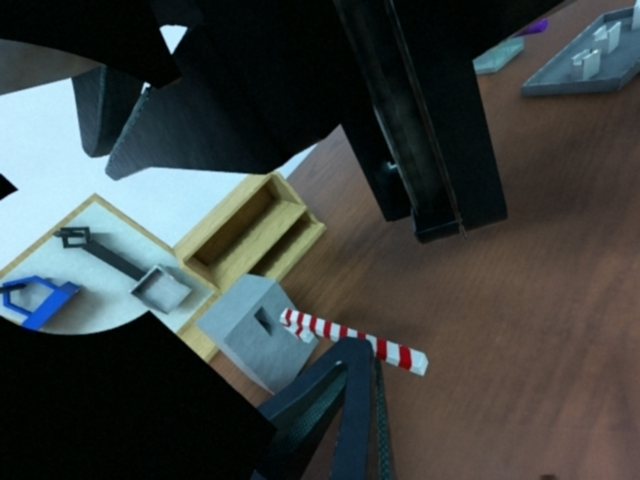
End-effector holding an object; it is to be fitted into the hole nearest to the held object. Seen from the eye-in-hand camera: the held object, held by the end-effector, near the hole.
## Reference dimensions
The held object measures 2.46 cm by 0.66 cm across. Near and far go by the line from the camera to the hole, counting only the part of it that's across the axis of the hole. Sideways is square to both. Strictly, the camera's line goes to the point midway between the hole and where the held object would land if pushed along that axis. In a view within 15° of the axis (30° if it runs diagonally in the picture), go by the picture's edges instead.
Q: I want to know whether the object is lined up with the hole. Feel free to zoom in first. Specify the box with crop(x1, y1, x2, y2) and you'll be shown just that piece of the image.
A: crop(200, 150, 460, 410)
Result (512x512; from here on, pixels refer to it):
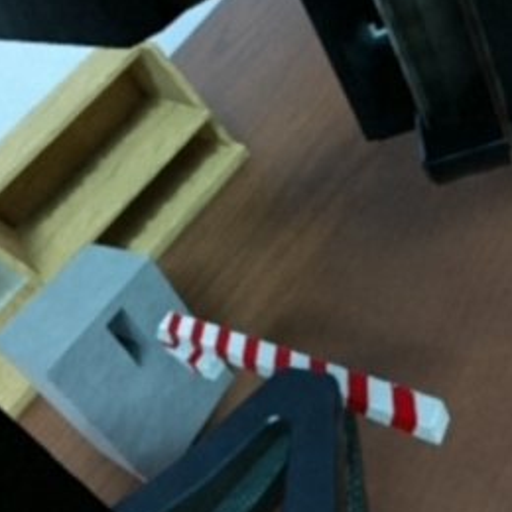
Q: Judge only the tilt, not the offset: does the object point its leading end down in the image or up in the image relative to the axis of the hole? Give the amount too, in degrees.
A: up, 1°
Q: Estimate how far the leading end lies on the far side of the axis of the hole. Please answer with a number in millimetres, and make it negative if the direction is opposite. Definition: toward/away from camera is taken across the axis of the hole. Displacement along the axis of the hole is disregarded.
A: -12
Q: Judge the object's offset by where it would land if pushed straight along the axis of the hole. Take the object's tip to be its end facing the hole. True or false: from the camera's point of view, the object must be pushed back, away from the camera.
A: True
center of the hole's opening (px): [131, 338]
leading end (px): [167, 336]
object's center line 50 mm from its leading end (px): [278, 379]
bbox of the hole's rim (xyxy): [105, 306, 156, 369]
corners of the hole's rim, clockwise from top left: [121, 306], [156, 350], [141, 369], [105, 325]
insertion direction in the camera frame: [-0.73, -0.01, 0.69]
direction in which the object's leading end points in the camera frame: [-0.71, -0.02, 0.70]
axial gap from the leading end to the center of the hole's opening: 33 mm
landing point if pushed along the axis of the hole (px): [114, 316]
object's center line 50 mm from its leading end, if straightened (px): [280, 376]
